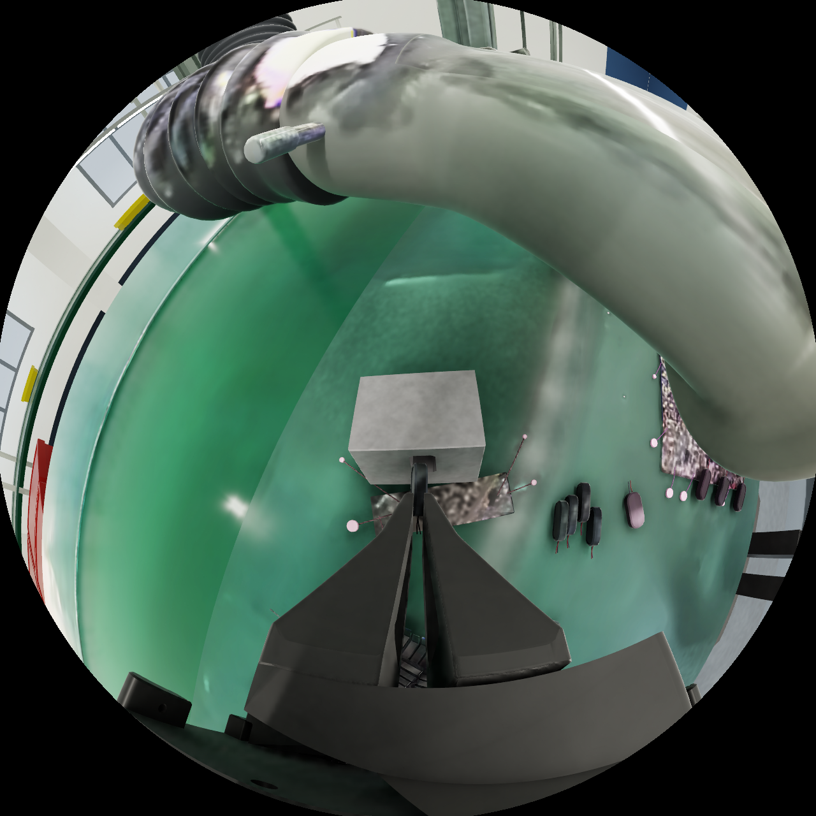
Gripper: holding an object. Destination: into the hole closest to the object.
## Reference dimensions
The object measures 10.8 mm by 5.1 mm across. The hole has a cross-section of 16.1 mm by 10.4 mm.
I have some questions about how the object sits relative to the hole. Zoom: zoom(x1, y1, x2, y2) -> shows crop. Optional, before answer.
zoom(360, 420, 500, 560)
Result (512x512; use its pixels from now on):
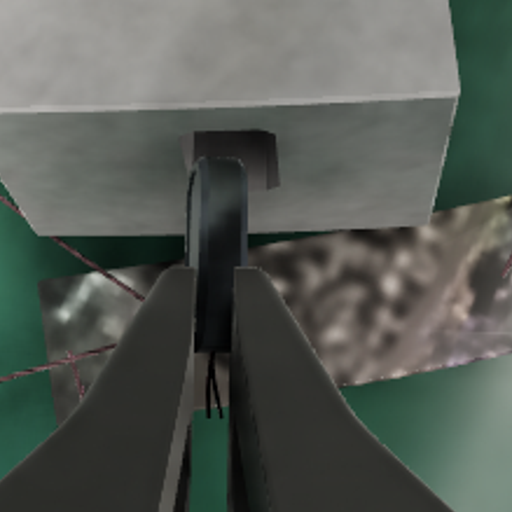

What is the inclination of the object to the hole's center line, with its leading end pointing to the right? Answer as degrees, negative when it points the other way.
0

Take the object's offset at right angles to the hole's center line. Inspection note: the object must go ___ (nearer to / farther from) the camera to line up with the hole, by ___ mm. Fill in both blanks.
Farther from, 2.0 mm

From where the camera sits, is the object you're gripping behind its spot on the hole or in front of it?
In front

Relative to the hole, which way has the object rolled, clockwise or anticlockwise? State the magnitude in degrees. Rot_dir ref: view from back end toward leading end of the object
clockwise, 16°

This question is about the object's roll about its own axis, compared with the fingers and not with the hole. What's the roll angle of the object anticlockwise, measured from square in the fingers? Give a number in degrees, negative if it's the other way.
-10

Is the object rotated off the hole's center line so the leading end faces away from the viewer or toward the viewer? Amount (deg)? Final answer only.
toward, 11°

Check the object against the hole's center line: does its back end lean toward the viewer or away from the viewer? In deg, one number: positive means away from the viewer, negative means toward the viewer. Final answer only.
11

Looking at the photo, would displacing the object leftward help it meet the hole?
No

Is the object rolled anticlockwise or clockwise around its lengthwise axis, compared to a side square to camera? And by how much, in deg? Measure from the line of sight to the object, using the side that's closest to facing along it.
clockwise, 11°
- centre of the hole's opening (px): (231, 162)
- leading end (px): (216, 158)
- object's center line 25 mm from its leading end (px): (211, 385)
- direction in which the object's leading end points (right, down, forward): [0.03, -0.91, 0.42]
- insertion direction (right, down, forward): [0.03, -0.80, 0.60]
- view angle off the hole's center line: 65°

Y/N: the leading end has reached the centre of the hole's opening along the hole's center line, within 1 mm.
yes
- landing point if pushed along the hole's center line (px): (216, 154)
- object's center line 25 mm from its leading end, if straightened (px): (213, 379)
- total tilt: 11°
